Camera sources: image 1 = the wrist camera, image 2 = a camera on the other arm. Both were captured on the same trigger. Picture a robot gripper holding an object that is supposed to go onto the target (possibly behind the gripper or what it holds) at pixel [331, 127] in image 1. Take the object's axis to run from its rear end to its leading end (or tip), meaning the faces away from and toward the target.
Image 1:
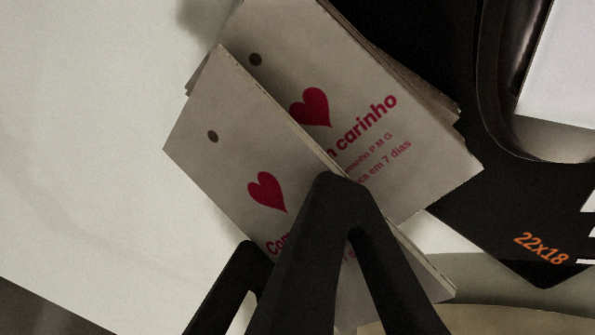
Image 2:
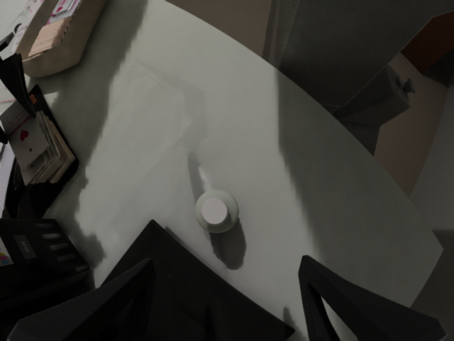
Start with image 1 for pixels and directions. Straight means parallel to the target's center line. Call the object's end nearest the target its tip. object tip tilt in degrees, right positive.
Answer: 18
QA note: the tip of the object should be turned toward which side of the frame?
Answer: Left
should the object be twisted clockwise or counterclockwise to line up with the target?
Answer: clockwise
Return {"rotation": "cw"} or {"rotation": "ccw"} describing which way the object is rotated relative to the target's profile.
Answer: {"rotation": "ccw"}
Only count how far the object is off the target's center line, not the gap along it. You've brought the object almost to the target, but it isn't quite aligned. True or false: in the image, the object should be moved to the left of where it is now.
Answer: False
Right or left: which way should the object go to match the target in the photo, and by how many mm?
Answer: Right, 4.8 mm
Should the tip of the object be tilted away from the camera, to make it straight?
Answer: Yes
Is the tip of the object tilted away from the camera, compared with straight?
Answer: No
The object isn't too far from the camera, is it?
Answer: Yes, it is.
